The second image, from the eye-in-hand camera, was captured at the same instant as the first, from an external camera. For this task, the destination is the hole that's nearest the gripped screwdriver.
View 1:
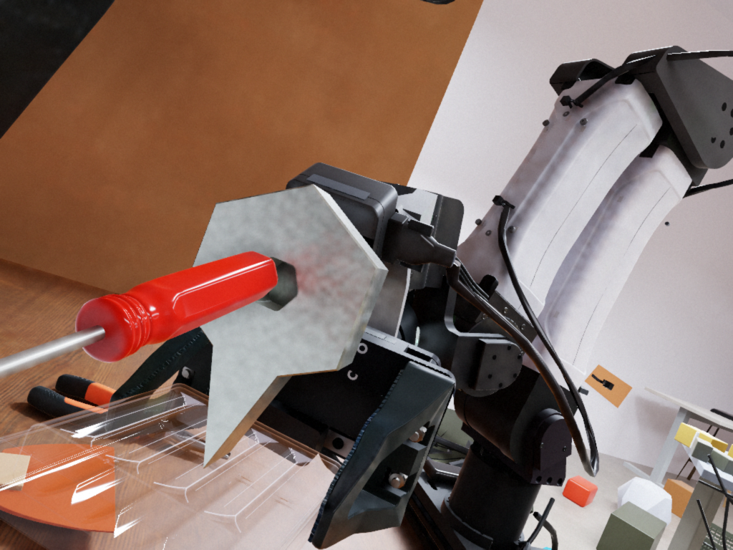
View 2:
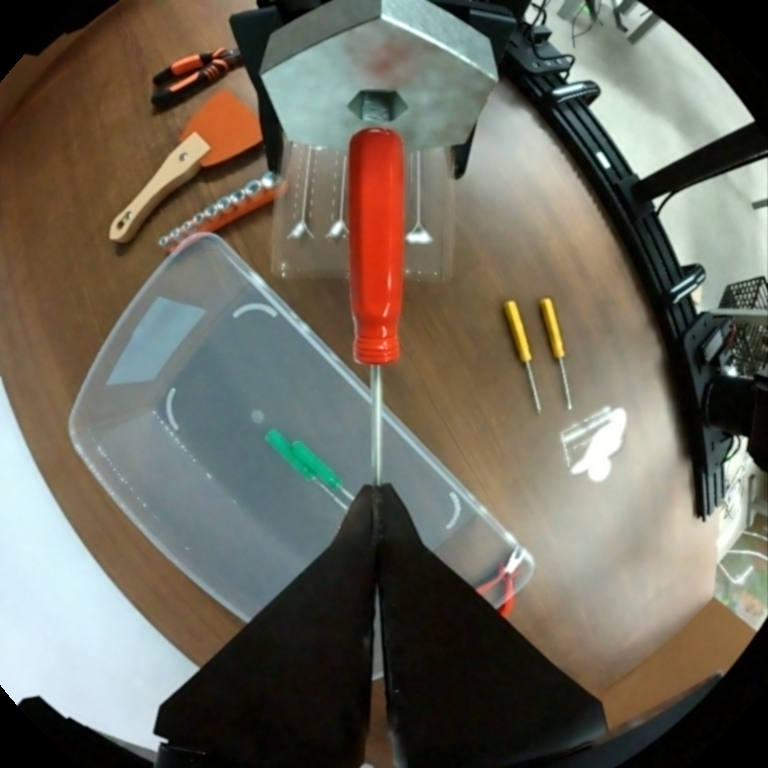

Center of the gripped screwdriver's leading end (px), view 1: (261, 272)
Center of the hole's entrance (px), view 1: (274, 283)
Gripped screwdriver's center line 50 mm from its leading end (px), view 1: (111, 327)
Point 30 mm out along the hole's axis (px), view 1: (218, 281)
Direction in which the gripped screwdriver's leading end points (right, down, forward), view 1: [0.28, -0.18, 0.94]
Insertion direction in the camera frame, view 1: [0.22, 0.03, 0.98]
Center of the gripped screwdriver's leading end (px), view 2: (376, 131)
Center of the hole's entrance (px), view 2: (377, 106)
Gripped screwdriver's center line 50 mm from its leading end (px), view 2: (376, 349)
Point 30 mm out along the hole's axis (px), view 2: (375, 213)
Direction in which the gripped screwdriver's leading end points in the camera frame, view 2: [0.00, -0.94, -0.34]
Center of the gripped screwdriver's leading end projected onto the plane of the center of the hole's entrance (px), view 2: (377, 99)
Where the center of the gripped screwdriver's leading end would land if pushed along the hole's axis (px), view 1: (277, 274)
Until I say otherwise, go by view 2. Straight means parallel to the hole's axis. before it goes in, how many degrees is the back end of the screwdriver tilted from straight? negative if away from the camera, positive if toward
-12.6°
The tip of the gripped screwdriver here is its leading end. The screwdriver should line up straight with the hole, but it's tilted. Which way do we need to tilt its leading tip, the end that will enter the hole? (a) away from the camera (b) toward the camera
a
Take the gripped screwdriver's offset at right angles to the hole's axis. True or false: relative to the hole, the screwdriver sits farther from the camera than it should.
False
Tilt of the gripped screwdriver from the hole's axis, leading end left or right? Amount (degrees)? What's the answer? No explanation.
Left, 0.9°
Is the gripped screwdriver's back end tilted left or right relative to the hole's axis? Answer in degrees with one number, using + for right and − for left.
0.9
